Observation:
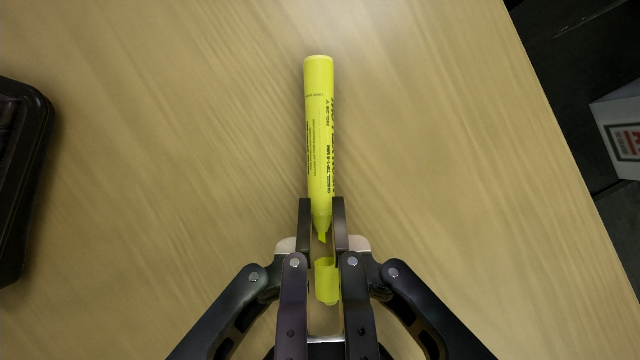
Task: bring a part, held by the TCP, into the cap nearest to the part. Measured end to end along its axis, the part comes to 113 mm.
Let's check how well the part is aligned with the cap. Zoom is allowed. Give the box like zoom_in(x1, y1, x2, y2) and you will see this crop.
zoom_in(280, 180, 380, 280)
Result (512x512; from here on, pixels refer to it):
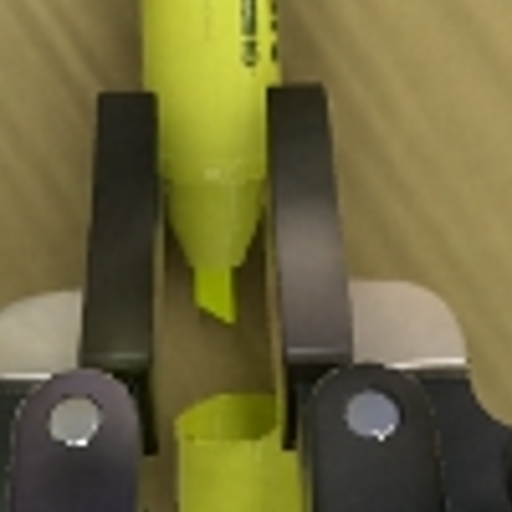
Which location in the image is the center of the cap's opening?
(233,418)
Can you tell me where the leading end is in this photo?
(223,320)
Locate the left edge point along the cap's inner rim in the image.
(182,425)
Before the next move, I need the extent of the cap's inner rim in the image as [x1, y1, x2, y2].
[182, 395, 284, 443]
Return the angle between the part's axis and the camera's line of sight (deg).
69 degrees
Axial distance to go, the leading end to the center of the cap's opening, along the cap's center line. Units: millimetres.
12.2 mm
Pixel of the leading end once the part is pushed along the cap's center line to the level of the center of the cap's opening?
(235,411)
